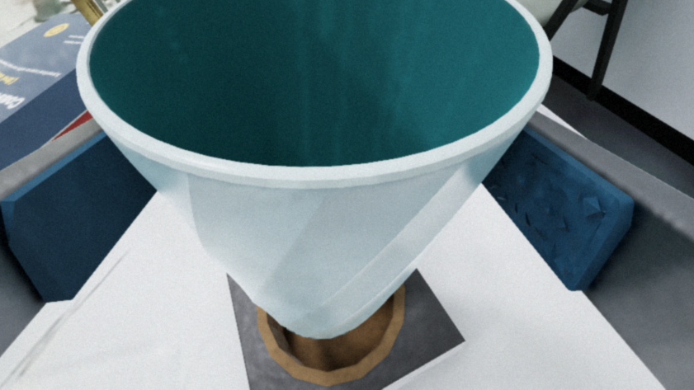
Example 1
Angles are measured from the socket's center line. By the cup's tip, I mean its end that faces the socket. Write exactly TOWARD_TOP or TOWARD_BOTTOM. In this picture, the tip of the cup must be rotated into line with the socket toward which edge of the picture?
TOWARD_TOP
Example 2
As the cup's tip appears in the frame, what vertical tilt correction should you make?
Tip tilted up
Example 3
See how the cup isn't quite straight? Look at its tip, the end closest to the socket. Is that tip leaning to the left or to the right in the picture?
Left
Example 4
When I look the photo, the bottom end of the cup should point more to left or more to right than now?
right
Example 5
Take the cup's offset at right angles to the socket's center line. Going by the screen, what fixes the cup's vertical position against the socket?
Bring it lower
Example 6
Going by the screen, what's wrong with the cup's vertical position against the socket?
It's high
